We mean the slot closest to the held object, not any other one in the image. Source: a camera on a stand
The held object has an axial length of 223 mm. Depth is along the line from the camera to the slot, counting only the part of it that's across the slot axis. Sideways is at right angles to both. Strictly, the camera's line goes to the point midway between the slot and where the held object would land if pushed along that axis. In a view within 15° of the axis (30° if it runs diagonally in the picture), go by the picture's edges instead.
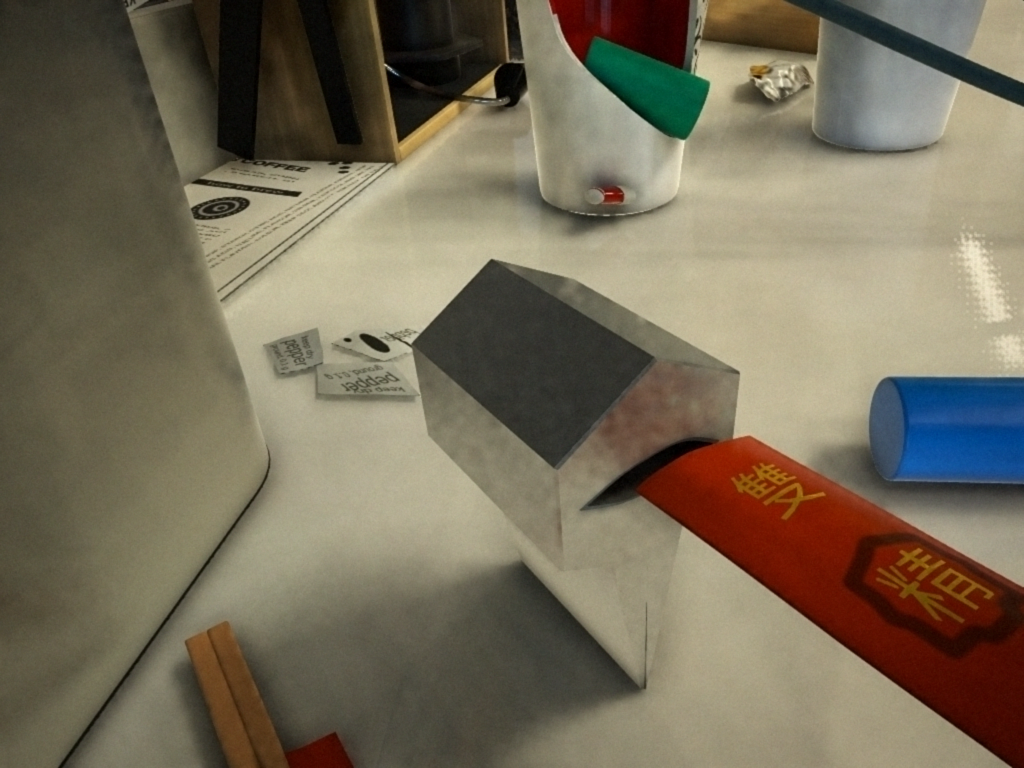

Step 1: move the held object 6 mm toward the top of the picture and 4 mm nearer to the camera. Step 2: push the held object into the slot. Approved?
No. That move goes the wrong way. Tilt the held object's back end 2° toward the bottom of the picture and 3° further from the camera, pivoting on its leading end. Shift the held object 6 mm toward the bottom of the picture and 4 mm nearer to the camera. Then push it straight in.
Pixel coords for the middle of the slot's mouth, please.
(653, 471)
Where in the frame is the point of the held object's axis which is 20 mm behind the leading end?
(784, 518)
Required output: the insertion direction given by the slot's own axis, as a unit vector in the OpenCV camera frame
[-0.55, -0.44, 0.71]
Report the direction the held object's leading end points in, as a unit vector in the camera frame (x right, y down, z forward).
[-0.54, -0.38, 0.75]
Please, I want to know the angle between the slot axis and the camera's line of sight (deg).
57
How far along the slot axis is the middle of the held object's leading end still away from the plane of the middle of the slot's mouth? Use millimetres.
2 mm
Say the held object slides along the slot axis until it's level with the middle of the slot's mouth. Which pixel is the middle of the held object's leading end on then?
(682, 453)
